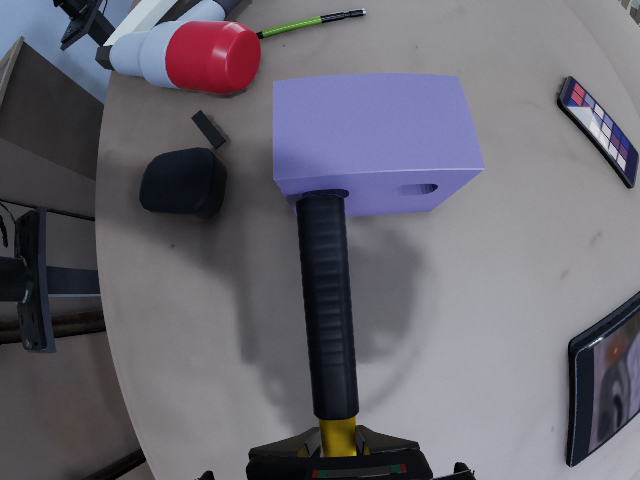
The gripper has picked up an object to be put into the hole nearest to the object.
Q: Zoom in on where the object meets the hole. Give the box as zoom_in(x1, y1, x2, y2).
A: zoom_in(170, 130, 420, 380)
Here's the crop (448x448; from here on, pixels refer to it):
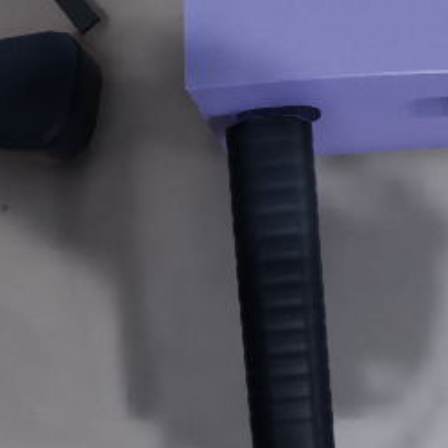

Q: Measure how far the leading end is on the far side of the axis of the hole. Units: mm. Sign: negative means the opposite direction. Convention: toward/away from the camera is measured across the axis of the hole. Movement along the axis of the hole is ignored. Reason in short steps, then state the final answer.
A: Leading end at [268, 123], hole at [277, 117]
Gap along the axis ≈ 2.7 mm
Pushed straight in, it lands at [267, 115]
Its miss has a component of 2.6 px to the near side
Scale that way ≈ 0.85 px/mm
Offset = 2.6 / 0.85 = 3.1 mm
So: -3.1

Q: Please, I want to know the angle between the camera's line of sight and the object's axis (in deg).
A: 75

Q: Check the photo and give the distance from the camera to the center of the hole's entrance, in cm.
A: 17.8 cm

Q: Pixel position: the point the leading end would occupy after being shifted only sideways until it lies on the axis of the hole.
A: [278, 125]

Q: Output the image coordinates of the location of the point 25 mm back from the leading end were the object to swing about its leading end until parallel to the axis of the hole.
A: [272, 196]
